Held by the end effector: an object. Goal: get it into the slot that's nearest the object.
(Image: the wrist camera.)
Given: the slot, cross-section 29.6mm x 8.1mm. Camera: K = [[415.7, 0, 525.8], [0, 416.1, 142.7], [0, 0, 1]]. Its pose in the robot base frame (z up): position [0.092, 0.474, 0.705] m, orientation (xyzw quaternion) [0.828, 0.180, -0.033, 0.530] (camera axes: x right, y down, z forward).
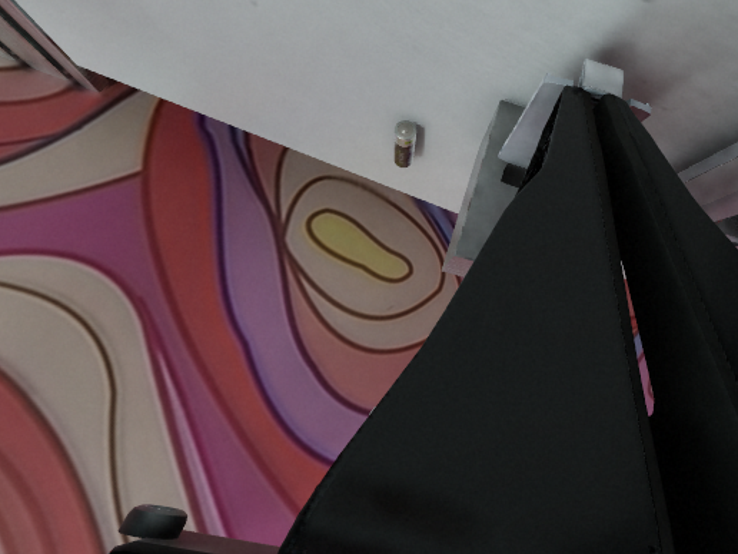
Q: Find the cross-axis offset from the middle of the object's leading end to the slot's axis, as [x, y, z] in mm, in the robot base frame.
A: [6.6, 0.0, 2.6]
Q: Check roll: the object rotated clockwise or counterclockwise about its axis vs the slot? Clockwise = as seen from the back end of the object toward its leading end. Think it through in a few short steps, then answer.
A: Across its leading end, its midline runs from (506, 160) to (555, 173)
Matched to the slot, that would run from (506, 158) to (555, 174)
So it's rolled about 3° counterclockwise
Answer: Counterclockwise
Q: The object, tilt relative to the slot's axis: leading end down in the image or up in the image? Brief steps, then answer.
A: Leading end at (531, 166)
50 mm back along its center line: (581, 112)
If it were straight, that would be at (587, 100)
The difference has a component of 12.6 px down in the image
At about 3.68 px/mm, that's 12.6 / 3.68 = 3.4 mm
Its back end leans asin(3.4 / 50) = 4° that way, so its leading end points up in the image
Answer: Up
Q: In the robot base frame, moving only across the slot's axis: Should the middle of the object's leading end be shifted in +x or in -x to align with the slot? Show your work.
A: Move right ≈ 5.7 mm, along [0.97, 0.00, -0.25]
Move down in the image ≈ 4.2 mm, along [0.25, 0.00, 0.97]
x: 5.7 × 0.97 + 4.2 × 0.25 = 6.6 mm
Answer: +x
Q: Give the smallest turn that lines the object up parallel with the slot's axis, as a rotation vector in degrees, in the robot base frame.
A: [-4, 0, -1]
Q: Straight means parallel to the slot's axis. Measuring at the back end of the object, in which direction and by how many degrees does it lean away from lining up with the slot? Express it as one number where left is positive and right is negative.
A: +2°
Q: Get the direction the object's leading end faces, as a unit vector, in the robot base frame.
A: [0.01, -1.00, -0.07]
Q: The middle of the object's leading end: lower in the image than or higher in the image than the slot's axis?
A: Higher
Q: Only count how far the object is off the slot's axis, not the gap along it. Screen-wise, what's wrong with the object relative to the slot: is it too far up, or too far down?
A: It's too far up on the screen.
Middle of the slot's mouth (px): (541, 184)
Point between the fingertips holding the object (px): (580, 113)
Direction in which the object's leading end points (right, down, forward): [-0.23, 0.31, 0.92]
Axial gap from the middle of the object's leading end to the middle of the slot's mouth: 6.4 mm
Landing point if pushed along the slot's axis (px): (526, 172)
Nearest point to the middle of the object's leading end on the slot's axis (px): (547, 179)
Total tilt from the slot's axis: 4°
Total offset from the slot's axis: 7.1 mm
